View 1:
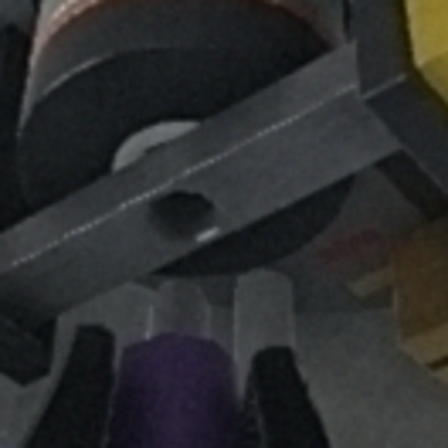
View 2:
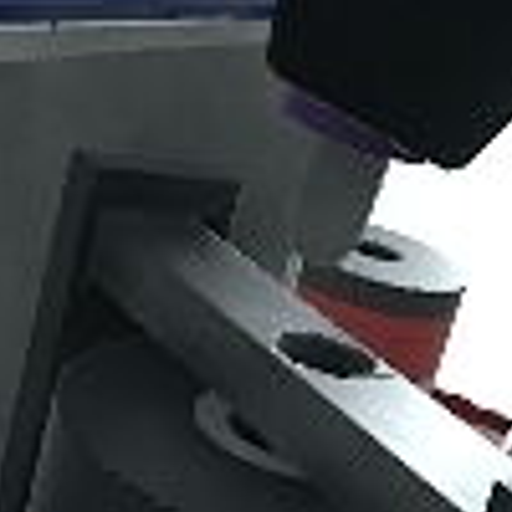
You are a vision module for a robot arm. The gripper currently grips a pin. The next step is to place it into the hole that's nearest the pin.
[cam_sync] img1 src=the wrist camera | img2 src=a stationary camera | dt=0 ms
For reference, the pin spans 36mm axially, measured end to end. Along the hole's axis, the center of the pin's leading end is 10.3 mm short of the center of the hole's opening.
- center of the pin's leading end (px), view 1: (179, 291)
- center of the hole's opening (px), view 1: (184, 217)
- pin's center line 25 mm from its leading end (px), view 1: (173, 436)
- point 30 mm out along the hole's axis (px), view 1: (176, 391)
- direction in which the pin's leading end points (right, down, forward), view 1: [-0.01, -0.70, 0.71]
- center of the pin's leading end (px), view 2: (313, 256)
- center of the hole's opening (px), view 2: (325, 354)
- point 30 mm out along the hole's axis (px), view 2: (405, 91)
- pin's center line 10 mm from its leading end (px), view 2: (344, 170)
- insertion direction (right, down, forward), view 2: [-0.29, 0.91, 0.30]
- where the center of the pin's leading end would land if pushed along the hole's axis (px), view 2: (288, 342)
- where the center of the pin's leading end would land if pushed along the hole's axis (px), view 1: (182, 236)

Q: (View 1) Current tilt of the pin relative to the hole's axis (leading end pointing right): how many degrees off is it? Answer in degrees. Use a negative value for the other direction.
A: 0

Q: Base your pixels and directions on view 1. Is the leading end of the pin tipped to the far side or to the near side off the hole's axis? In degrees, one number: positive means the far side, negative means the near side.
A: +3

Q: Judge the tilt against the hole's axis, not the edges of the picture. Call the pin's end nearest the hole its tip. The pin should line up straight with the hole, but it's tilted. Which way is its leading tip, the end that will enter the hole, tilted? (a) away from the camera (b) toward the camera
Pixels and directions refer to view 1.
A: a

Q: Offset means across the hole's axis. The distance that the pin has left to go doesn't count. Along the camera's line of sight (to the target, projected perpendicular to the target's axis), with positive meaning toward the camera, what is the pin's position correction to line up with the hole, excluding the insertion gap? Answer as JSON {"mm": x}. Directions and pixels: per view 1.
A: {"mm": 4.3}

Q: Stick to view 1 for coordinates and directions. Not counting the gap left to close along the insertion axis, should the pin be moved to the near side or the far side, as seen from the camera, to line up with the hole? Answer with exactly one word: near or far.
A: near
